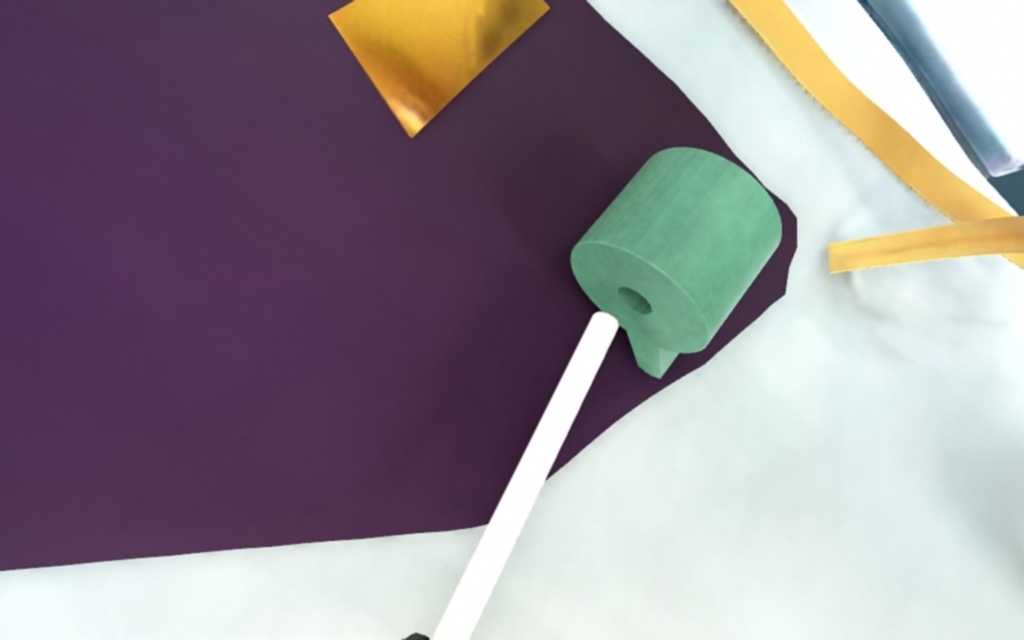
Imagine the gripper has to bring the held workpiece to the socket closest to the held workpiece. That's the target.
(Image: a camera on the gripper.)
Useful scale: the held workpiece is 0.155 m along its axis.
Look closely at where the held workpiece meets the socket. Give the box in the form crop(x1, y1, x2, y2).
crop(520, 210, 700, 390)
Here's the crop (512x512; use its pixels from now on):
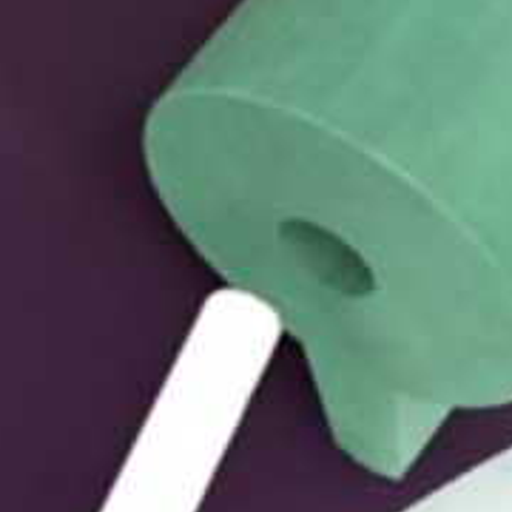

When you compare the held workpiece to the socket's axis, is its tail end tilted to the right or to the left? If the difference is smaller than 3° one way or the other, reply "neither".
Right

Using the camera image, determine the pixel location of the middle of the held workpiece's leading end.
[247, 307]

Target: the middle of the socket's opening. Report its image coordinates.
[326, 258]

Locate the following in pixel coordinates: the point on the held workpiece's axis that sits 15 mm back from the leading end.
[189, 427]

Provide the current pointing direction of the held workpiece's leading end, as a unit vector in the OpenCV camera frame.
[0.46, -0.84, 0.29]

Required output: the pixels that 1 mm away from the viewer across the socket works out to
3.8

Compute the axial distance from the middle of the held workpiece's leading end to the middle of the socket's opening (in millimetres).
10 mm

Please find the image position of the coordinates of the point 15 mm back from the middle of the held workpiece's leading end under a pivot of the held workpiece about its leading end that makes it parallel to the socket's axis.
[164, 412]

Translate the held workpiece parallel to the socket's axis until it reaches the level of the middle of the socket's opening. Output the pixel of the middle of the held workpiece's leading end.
[301, 239]
